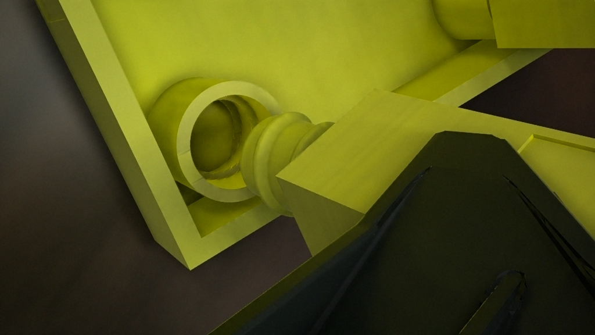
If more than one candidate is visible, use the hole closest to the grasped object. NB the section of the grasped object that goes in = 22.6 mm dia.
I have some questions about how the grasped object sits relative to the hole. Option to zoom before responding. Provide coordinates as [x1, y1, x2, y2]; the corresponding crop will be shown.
[110, 5, 440, 335]
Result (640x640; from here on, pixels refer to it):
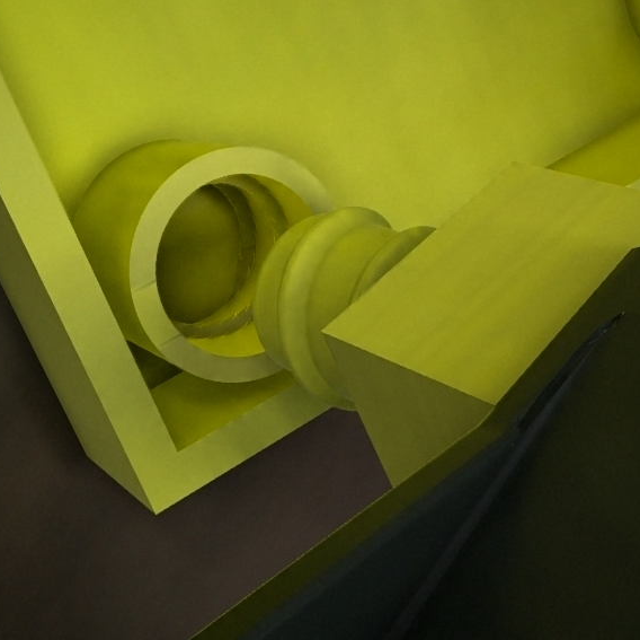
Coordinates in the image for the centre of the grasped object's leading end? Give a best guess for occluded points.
(316, 292)
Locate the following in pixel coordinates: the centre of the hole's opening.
(243, 266)
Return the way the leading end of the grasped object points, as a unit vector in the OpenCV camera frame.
[-0.66, -0.26, 0.71]
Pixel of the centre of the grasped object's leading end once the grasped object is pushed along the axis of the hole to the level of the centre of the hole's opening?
(259, 274)
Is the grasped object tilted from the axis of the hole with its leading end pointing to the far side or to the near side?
near side
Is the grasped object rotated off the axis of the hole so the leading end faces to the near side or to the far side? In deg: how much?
13° to the near side
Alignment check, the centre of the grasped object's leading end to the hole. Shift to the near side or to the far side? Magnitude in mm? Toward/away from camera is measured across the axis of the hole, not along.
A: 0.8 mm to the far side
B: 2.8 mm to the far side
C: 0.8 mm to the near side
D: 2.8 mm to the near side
D
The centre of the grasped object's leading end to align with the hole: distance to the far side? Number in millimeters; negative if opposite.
-2.8
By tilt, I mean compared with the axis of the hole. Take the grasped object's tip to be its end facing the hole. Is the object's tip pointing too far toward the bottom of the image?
No
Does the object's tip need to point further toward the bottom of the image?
Yes
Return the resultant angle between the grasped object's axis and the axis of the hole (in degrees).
14
